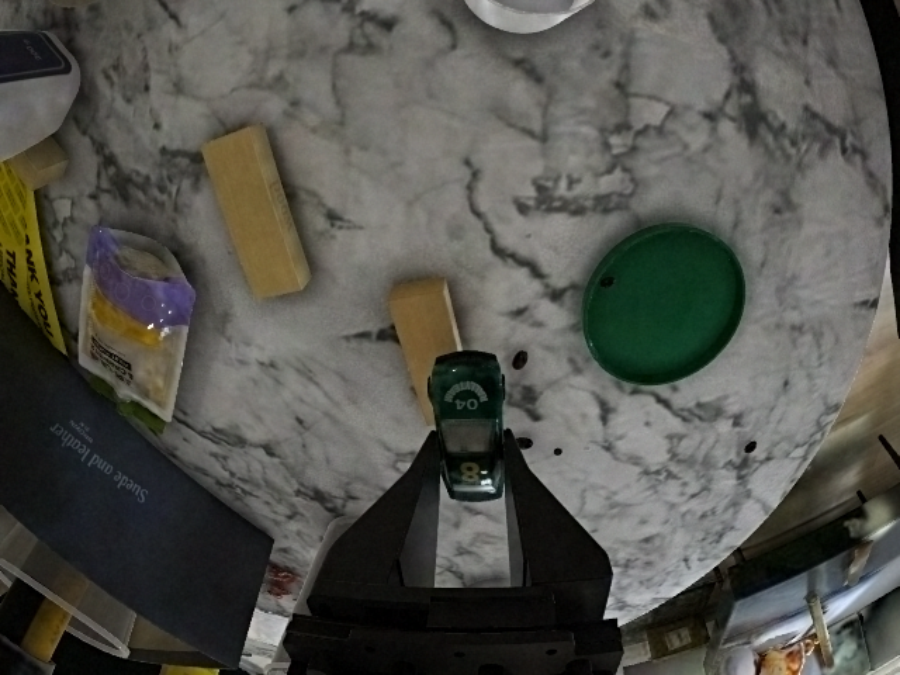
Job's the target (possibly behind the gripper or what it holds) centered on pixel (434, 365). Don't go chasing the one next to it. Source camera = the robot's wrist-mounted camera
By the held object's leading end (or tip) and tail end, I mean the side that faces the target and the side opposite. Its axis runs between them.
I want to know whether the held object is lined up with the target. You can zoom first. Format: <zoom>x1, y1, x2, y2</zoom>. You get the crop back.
<zoom>270, 230, 610, 570</zoom>
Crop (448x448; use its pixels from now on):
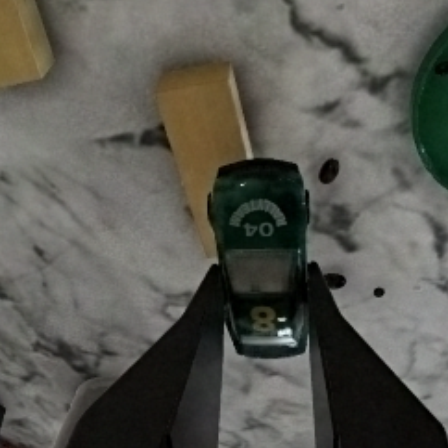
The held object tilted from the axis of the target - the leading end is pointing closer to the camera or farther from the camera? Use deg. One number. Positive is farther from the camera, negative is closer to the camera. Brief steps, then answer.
Leading end at (263, 245)
10 mm back along its center line: (263, 268)
If it were straight, that would be at (263, 268)
The difference has a component of 0.2 px closer to the camera
At about 2.48 px/mm, that's 0.2 / 2.48 = 0.1 mm
Its tail end leans asin(0.1 / 10) = 1° that way, so its leading end points farther from the camera
=> 1
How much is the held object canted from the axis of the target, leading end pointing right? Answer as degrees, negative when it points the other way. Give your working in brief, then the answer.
Leading end at (263, 245)
10 mm back along its center line: (263, 268)
If it were straight, that would be at (263, 268)
The difference has a component of 0.6 px left
At about 3.48 px/mm, that's 0.6 / 3.48 = 0.2 mm
Its tail end leans asin(0.2 / 10) = 1° that way, so its leading end points right
=> 1
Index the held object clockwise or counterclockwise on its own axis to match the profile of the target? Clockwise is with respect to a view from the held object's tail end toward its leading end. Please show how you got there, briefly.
Across its leading end, its midline runs from (217, 246) to (310, 243)
Matched to the target, that would run from (218, 250) to (309, 239)
So it's rolled about 6° clockwise
=> Counterclockwise
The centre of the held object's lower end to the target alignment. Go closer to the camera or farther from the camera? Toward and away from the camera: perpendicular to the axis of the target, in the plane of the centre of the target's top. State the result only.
Farther
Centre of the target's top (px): (216, 178)
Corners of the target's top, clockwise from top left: (151, 91), (229, 77), (270, 251), (206, 259)
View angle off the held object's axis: 42 degrees
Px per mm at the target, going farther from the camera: 2.3
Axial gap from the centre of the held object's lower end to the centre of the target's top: 36.2 mm
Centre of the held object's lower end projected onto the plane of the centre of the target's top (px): (263, 175)
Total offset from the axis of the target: 16.8 mm
